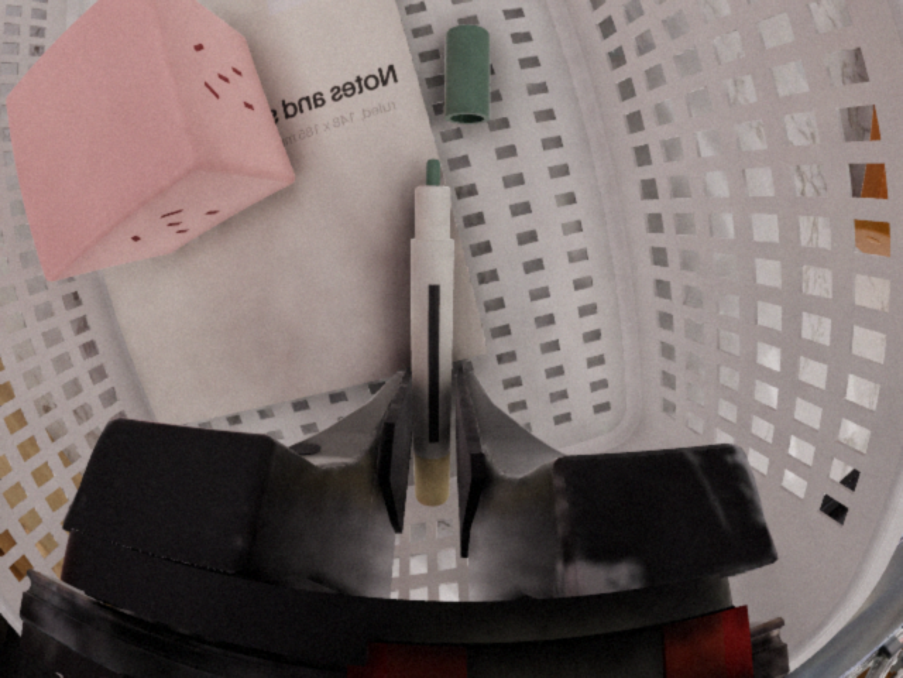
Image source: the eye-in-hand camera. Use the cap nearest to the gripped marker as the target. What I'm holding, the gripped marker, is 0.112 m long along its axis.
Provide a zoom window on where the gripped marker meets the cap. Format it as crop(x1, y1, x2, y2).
crop(300, 50, 540, 290)
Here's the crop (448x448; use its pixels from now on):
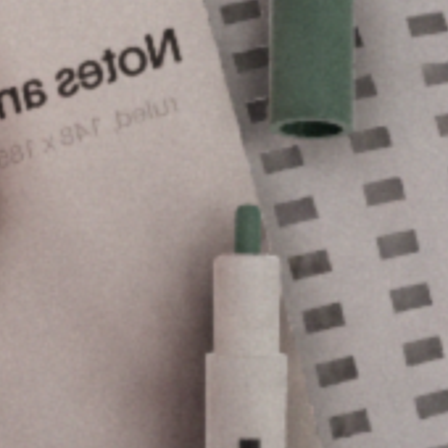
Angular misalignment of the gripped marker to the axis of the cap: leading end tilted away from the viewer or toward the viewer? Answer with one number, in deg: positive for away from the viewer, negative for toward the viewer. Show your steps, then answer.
If it were straight, the gripped marker would be seen about 80° from end-on
It's seen about 84° from end-on
Its tail end leans 84 - 80 = 4° away from the viewer, so its leading end points toward the viewer
Answer: -4
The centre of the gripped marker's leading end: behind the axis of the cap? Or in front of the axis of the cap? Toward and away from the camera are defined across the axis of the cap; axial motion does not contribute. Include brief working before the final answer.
Leading end at [248, 203], cap at [311, 129]
Gap along the axis ≈ 14.2 mm
Pushed straight in, it lands at [249, 113]
Its miss has a component of 14.5 px toward the viewer
Scale that way ≈ 1.68 px/mm
Offset = 14.5 / 1.68 = 8.6 mm
Answer: In front
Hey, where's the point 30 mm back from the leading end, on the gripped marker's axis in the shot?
[245, 399]
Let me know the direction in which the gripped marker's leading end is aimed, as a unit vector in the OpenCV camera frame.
[0.02, -0.95, -0.31]
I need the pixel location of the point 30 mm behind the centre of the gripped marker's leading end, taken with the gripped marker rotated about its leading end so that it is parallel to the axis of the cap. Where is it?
[246, 400]
